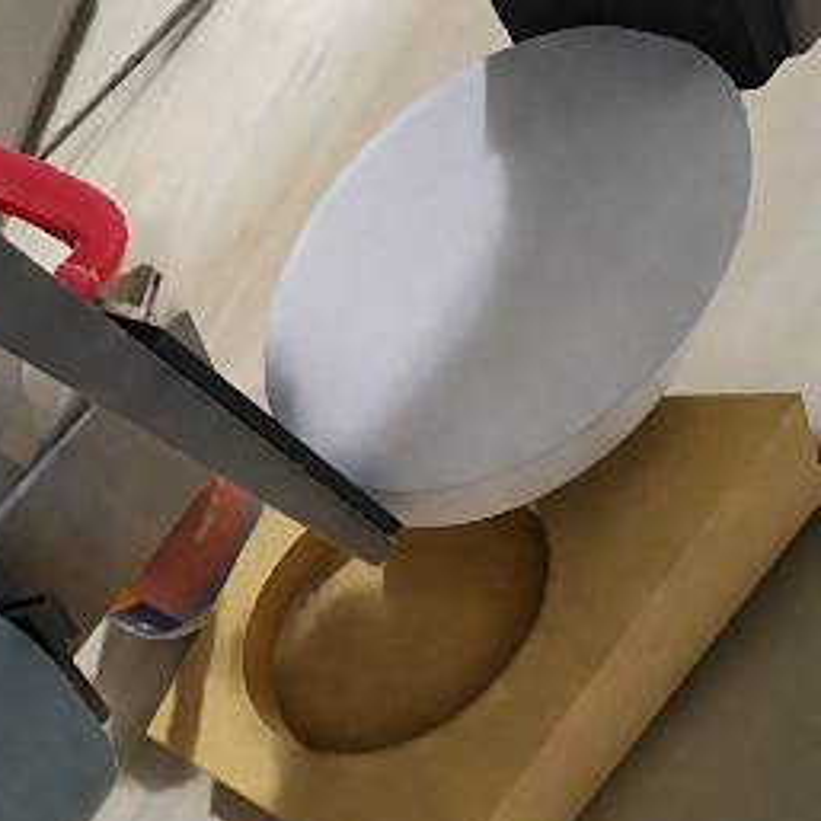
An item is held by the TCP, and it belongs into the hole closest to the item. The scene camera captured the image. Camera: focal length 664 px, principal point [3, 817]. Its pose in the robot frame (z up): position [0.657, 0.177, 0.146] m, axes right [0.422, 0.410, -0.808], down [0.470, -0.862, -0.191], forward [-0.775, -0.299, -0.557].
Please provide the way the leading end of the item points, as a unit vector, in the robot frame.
[-0.40, 0.11, -0.91]
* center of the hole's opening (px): [368, 613]
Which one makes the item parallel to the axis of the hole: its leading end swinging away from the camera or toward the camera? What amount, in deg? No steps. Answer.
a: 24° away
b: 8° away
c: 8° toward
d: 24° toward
d
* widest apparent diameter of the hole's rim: 346 px
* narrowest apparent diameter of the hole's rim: 238 px
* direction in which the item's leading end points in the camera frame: [0.61, -0.11, 0.79]
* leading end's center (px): [472, 346]
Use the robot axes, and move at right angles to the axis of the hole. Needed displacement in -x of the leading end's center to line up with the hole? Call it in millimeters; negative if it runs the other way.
2.4
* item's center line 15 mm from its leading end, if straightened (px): [428, 285]
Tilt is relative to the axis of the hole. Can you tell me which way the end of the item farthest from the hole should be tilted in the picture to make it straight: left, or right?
Left
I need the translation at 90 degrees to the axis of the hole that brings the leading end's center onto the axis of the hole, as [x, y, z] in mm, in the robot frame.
[-2.4, -38.2, 0.0]
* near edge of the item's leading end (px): [592, 464]
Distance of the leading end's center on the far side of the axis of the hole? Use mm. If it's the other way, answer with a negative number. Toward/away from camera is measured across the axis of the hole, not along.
15.1
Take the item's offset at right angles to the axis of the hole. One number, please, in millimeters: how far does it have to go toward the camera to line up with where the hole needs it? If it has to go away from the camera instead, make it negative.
+15.1 mm
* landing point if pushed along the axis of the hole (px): [511, 401]
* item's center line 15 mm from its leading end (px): [466, 298]
